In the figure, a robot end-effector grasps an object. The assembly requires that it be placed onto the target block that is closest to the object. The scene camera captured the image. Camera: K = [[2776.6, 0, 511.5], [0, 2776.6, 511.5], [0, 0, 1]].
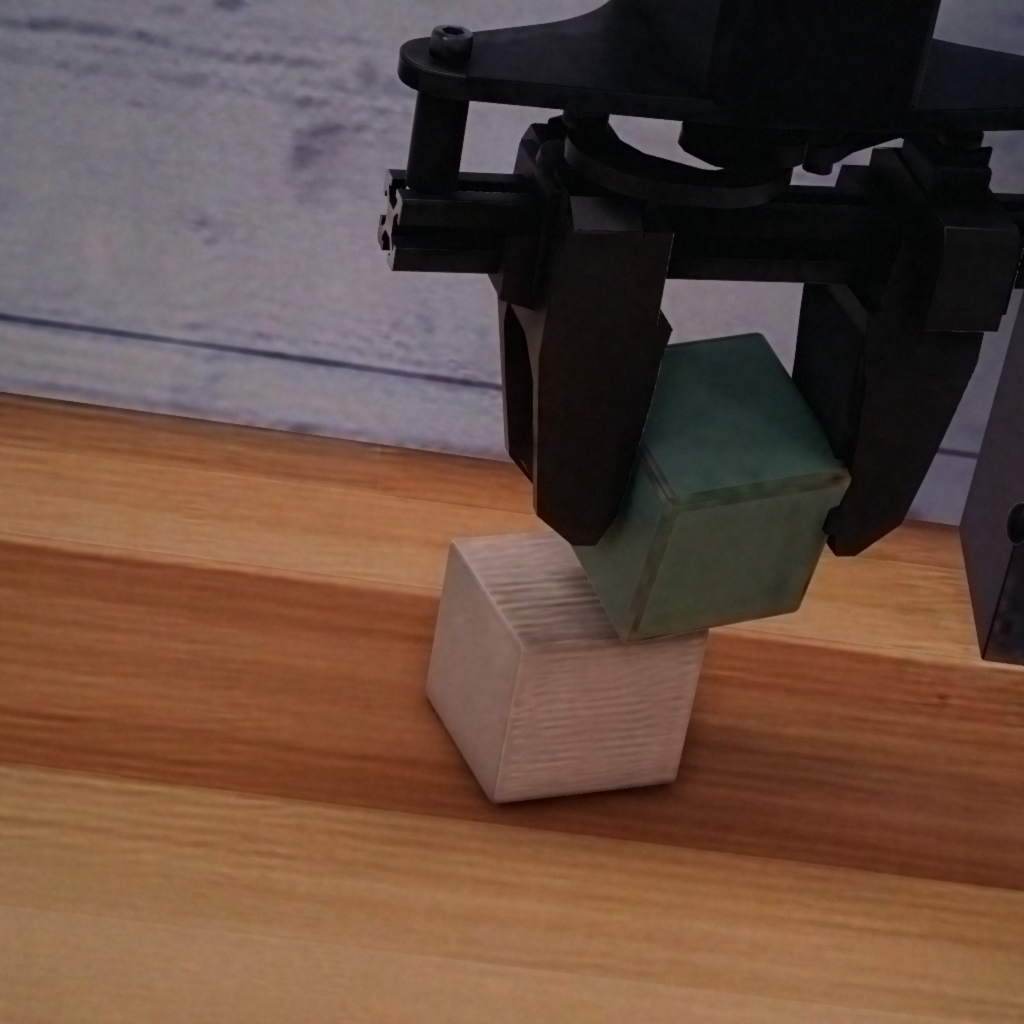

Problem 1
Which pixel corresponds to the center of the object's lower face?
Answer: (669, 555)

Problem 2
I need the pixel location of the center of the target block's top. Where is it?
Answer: (579, 580)

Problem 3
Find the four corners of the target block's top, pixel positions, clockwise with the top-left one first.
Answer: (448, 534), (632, 520), (713, 626), (521, 645)

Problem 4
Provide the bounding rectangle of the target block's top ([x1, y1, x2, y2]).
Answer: [448, 520, 713, 645]

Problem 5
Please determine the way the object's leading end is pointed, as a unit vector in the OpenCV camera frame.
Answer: [-0.20, 0.68, 0.70]

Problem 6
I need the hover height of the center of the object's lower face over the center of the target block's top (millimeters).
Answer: 9.4 mm

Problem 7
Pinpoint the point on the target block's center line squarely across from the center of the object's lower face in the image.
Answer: (589, 526)

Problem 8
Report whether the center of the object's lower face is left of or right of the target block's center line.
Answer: Right

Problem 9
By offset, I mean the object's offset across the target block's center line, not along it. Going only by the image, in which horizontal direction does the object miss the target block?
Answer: Rightward

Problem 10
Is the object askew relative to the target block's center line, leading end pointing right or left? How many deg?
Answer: Left, 5.4°

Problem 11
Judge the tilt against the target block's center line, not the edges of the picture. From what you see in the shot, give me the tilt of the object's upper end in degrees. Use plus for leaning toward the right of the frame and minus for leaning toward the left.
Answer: 5.4°

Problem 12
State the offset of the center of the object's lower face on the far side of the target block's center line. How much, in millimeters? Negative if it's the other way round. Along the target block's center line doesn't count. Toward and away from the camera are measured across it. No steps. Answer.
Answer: -3.7

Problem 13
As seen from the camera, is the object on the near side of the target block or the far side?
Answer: near

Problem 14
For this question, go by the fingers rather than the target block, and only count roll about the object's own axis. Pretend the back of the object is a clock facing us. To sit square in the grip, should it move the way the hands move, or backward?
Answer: It should move the way the hands move, 11.9°.

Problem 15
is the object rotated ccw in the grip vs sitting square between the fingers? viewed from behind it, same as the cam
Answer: yes

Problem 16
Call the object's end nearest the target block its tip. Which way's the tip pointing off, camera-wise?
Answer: Away from the camera.

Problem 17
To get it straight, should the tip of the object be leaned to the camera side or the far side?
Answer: Lean it 14.2° to the camera side.

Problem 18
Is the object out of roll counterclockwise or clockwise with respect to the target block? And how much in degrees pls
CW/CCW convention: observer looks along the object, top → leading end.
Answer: Counterclockwise, 3.7°

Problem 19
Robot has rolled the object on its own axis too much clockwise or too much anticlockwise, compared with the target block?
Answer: anticlockwise
